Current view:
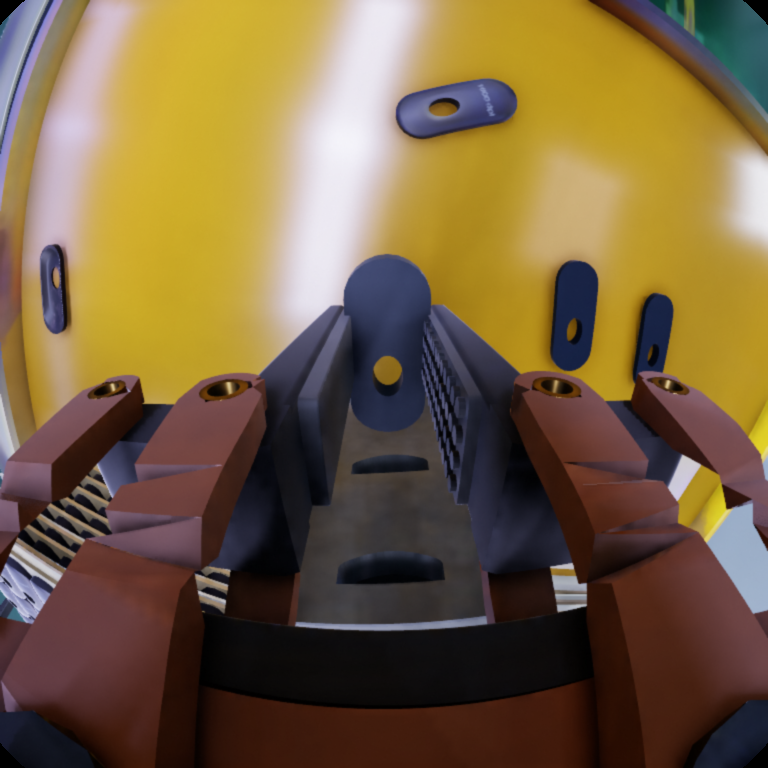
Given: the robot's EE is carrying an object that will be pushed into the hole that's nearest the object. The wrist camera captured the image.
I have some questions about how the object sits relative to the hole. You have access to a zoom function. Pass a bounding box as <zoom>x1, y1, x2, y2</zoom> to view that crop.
<zoom>190, 250, 560, 620</zoom>
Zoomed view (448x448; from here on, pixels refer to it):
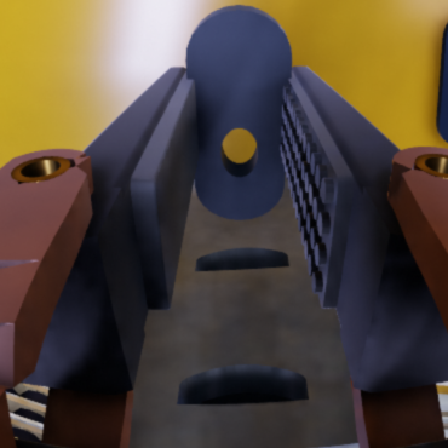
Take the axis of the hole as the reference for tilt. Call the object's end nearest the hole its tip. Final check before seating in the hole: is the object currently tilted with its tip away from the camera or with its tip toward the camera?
It is tilted with its tip 10° away from the camera.
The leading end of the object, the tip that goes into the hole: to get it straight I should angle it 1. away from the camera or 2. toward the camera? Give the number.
2
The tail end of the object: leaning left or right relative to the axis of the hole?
right
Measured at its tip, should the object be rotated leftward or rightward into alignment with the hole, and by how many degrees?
Rightward, 3°
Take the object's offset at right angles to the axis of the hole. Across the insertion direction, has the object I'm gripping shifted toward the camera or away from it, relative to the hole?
It has shifted toward the camera.
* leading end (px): (239, 213)
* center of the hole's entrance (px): (242, 258)
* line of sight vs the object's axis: 50°
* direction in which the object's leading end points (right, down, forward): [0.01, 0.83, 0.55]
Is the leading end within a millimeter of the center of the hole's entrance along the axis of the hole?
no
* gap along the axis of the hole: 17 mm
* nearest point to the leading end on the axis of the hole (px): (238, 210)
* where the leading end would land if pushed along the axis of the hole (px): (243, 261)
